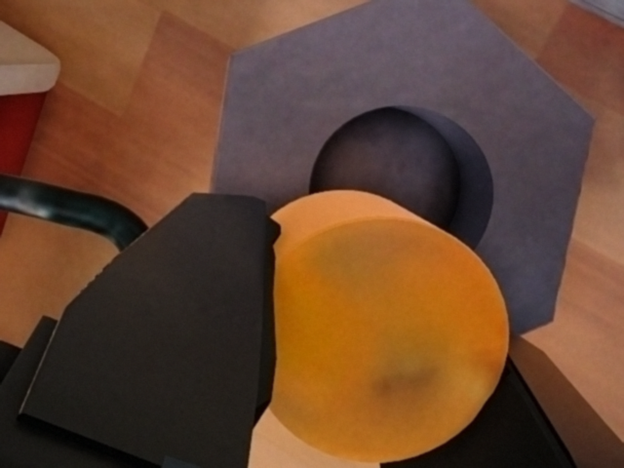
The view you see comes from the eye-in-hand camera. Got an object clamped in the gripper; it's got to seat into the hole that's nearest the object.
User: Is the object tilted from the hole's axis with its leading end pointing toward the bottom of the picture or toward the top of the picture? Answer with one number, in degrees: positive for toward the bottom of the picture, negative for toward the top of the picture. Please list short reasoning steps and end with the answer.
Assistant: Leading end at [341, 284]
20 mm back along its center line: [373, 329]
If it were straight, that would be at [374, 326]
The difference has a component of 3.2 px toward the bottom of the picture
At about 9.0 px/mm, that's 3.2 / 9.0 = 0.4 mm
Its tail end leans asin(0.4 / 20) = 1° that way, so its leading end points toward the top of the picture
=> -1
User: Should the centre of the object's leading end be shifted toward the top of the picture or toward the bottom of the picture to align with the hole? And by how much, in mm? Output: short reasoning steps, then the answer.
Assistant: Leading end at [341, 284], hole at [402, 196]
Gap along the axis ≈ 10.9 mm
Pushed straight in, it lands at [328, 267]
Its miss has a component of 70.0 px toward the bottom of the picture
Scale that way ≈ 6.67 px/mm
Offset = 70.0 / 6.67 = 10.5 mm
=> Up, 10.5 mm
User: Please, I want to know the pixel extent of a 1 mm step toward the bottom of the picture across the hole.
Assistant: 6.7
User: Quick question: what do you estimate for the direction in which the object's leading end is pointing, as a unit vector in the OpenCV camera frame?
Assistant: [-0.13, -0.18, 0.98]
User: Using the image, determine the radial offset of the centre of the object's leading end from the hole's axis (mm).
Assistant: 15.2 mm
